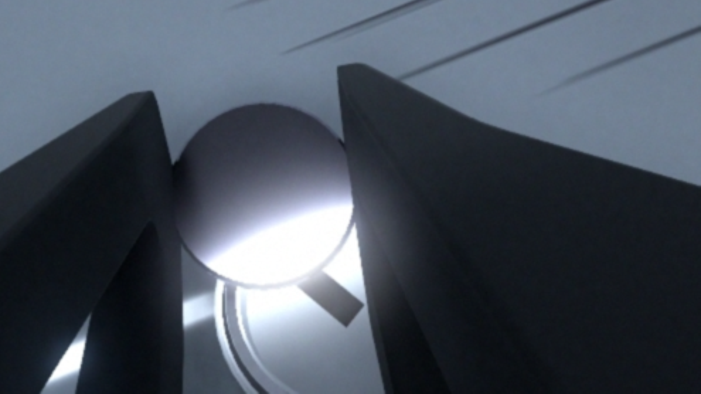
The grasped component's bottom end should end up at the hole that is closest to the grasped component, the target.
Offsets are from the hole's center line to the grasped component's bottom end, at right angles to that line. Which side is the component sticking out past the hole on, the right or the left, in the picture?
left
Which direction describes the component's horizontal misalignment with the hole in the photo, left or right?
Left
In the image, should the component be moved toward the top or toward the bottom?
Bottom
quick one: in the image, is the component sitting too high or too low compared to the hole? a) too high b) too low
a
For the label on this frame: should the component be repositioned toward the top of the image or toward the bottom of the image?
Bottom
